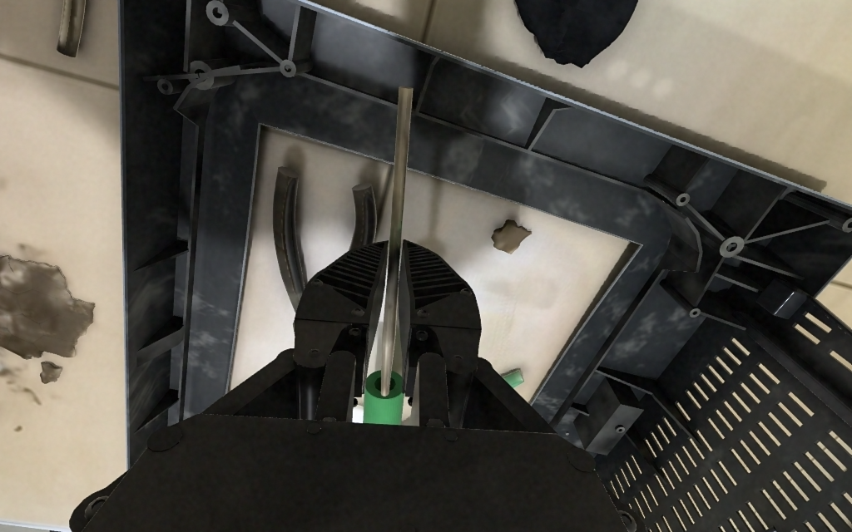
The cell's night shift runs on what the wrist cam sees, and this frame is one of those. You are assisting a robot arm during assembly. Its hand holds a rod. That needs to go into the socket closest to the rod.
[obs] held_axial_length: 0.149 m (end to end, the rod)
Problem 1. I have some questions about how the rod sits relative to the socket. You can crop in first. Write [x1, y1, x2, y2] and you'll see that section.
[320, 340, 420, 440]
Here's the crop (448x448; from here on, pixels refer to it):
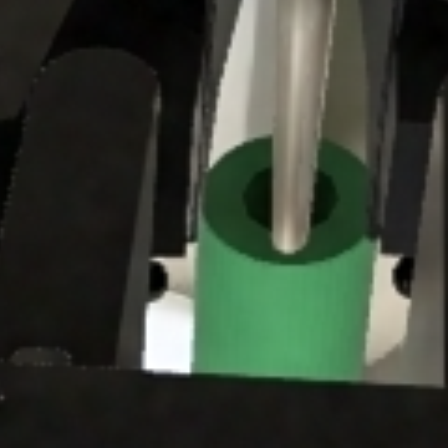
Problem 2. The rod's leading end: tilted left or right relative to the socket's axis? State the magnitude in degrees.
0°
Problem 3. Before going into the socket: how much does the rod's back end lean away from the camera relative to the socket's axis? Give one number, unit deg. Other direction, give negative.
0
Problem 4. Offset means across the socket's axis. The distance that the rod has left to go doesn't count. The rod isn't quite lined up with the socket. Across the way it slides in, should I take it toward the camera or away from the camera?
away
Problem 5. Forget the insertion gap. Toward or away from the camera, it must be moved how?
Away from the camera
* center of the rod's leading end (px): (289, 239)
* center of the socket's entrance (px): (290, 196)
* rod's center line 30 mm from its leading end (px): (303, 39)
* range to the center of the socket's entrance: 23.4 cm
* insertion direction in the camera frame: [-0.10, 0.87, 0.48]
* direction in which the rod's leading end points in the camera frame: [-0.10, 0.87, 0.48]
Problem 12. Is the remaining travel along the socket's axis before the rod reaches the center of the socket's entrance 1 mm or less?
yes
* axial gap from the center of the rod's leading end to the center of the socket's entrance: 0.0005 m
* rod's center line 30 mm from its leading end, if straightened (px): (305, 40)
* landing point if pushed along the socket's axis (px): (289, 242)
